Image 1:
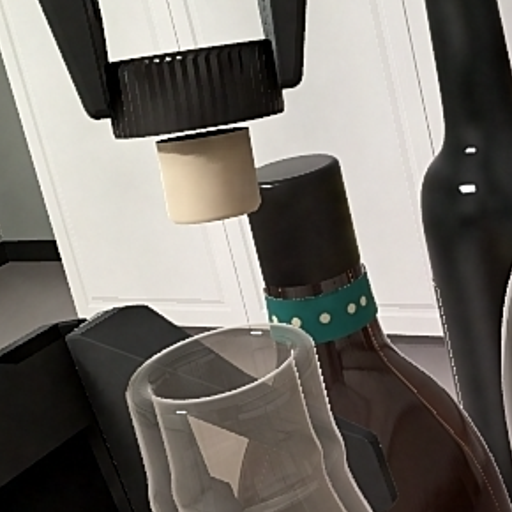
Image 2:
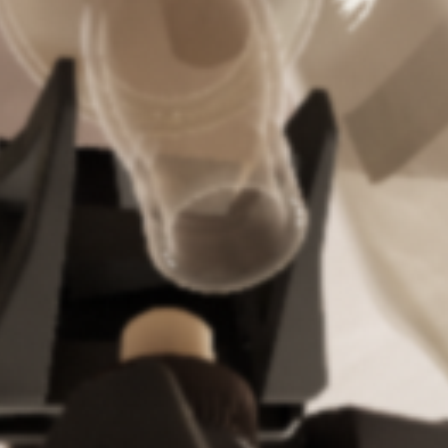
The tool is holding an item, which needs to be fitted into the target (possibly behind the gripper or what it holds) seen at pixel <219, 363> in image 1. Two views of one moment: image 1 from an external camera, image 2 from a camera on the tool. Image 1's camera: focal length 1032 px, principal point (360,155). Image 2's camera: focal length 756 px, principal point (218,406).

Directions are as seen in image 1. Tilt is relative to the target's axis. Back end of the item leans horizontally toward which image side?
Right
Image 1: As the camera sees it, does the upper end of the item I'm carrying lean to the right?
Yes
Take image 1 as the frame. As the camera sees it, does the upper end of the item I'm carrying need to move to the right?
No
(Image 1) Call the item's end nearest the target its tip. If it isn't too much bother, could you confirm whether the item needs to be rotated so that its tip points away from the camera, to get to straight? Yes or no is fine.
Yes
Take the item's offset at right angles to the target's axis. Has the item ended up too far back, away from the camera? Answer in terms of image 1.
Yes
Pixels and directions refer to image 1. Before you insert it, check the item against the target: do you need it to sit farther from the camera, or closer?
Closer
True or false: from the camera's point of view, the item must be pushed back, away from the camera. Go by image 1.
False
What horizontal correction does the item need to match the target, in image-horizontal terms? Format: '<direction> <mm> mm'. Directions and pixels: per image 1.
left 5.3 mm
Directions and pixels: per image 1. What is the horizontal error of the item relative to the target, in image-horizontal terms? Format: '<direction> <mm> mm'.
right 5.3 mm
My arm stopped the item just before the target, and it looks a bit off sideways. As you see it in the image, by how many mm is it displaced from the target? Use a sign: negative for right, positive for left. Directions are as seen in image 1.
-5.3 mm
